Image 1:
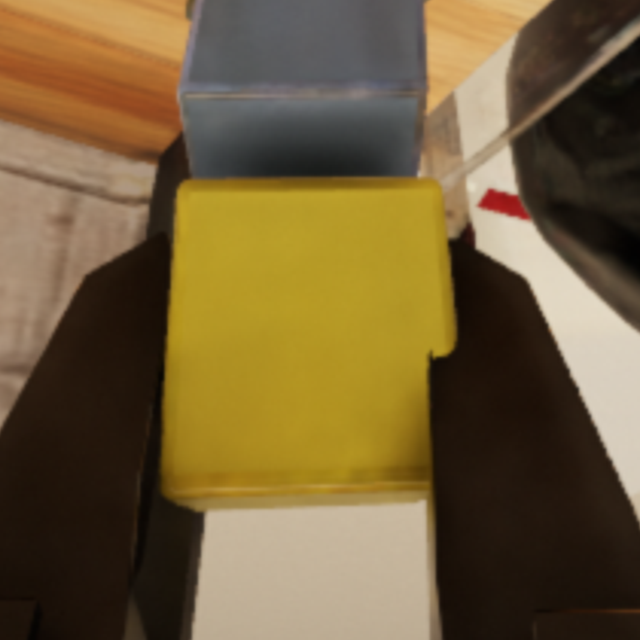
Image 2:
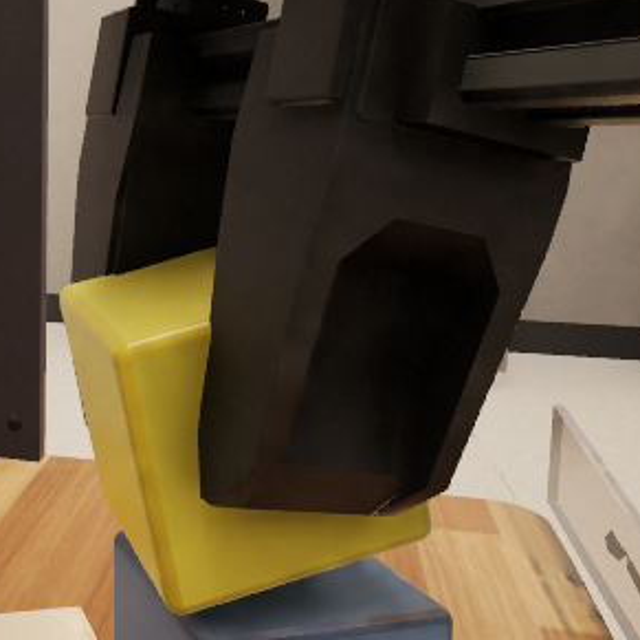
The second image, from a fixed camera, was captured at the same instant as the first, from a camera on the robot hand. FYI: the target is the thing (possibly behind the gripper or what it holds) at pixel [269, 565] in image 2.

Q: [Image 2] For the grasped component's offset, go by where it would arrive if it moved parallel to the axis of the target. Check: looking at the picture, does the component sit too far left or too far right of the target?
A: Too far left
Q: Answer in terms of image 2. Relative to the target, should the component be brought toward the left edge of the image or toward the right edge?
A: It should be brought toward the right edge.
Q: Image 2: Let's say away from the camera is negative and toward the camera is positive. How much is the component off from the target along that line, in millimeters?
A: +0.7 mm
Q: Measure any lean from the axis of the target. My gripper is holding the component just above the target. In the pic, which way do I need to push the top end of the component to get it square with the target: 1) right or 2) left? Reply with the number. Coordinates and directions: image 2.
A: 1
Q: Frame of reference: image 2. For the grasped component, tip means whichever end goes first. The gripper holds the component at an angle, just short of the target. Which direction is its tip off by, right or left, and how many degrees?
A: Right, 11 degrees
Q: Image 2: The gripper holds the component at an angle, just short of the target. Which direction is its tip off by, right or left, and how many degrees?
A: Right, 11 degrees
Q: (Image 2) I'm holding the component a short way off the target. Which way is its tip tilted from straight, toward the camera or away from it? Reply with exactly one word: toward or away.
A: away
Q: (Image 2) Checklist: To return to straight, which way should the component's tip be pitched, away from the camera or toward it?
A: The tip should be pitched 8° toward the camera.
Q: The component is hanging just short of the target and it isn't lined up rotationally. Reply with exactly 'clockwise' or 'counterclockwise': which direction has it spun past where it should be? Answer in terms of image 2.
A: clockwise
